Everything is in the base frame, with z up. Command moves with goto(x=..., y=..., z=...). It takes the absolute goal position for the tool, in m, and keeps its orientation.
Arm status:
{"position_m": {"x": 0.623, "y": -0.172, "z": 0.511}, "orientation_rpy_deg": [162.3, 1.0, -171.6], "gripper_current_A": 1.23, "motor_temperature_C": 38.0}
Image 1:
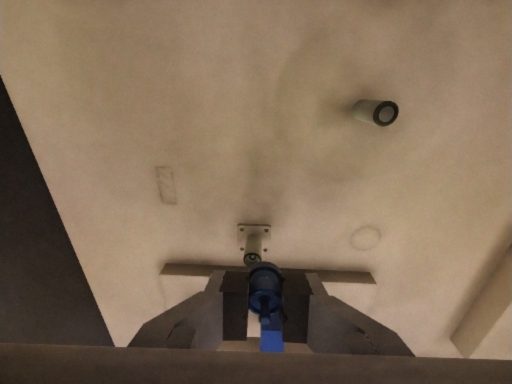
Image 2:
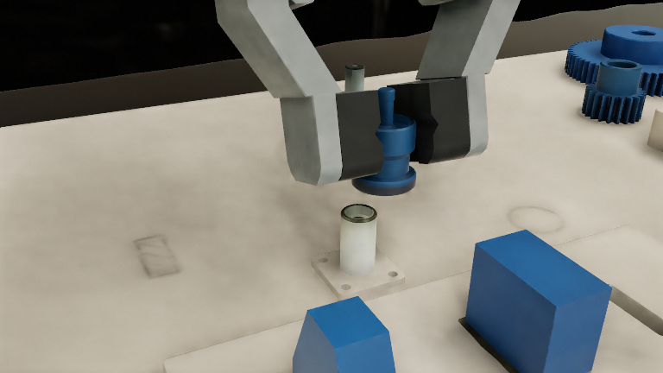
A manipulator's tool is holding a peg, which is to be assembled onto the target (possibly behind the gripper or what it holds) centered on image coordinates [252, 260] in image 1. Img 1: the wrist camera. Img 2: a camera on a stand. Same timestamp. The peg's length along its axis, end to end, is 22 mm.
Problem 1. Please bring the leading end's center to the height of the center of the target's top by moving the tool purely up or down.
goto(x=0.623, y=-0.172, z=0.504)

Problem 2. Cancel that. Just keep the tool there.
goto(x=0.623, y=-0.172, z=0.511)
